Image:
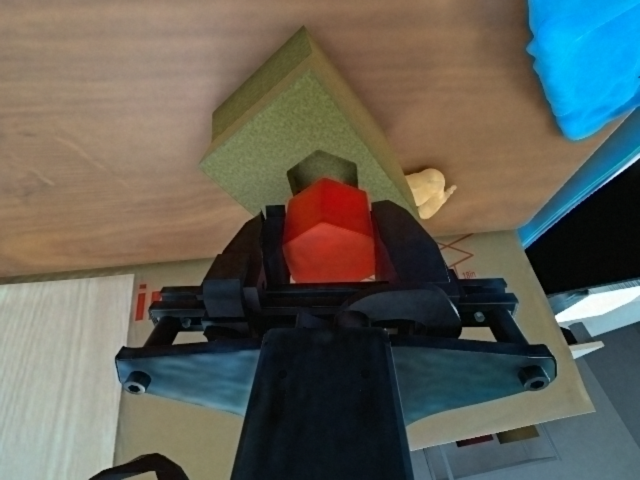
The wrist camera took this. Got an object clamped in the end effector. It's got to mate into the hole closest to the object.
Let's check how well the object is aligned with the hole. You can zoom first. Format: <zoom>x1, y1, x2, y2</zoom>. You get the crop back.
<zoom>210, 80, 420, 290</zoom>
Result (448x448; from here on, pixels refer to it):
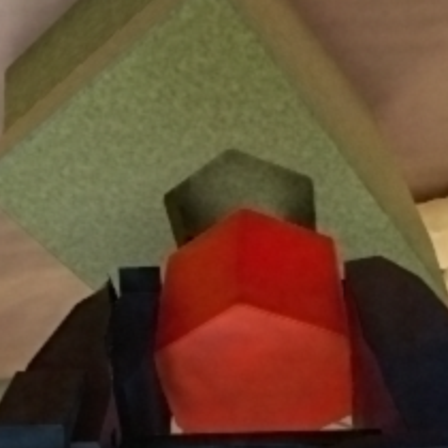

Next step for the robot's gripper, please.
Shift the object 2.9 mm left and 1.9 mm away from the camera. Then push it straight in.
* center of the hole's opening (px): (242, 223)
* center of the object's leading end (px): (255, 285)
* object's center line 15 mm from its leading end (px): (255, 338)
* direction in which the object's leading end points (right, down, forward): [0.02, -0.68, 0.74]
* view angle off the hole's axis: 32°
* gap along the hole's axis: 24.4 mm
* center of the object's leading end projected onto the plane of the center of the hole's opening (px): (256, 216)
